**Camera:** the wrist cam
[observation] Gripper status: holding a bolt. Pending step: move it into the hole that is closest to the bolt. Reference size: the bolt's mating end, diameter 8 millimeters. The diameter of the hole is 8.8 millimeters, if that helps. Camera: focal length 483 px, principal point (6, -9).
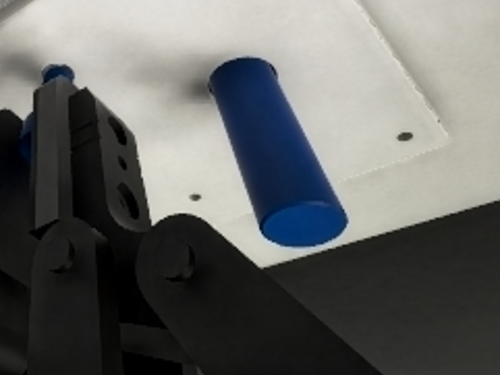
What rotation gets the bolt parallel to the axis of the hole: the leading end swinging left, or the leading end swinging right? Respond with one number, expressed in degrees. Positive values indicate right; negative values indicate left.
-5.3
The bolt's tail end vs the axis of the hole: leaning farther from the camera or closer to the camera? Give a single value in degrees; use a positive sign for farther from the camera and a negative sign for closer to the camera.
-7.5
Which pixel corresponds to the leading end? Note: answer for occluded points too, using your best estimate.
(58, 78)
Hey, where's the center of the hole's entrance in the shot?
(57, 75)
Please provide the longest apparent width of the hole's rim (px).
32 px
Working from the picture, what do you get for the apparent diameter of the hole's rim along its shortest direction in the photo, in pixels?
23 px
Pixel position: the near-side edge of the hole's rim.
(58, 63)
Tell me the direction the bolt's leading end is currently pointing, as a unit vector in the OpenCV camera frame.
[0.20, -0.43, 0.88]
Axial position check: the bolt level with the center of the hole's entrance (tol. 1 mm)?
yes
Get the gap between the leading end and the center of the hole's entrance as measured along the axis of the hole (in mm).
0.9 mm
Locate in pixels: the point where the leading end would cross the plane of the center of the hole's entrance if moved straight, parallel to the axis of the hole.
(58, 76)
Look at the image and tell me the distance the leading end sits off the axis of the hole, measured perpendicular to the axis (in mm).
0.2 mm
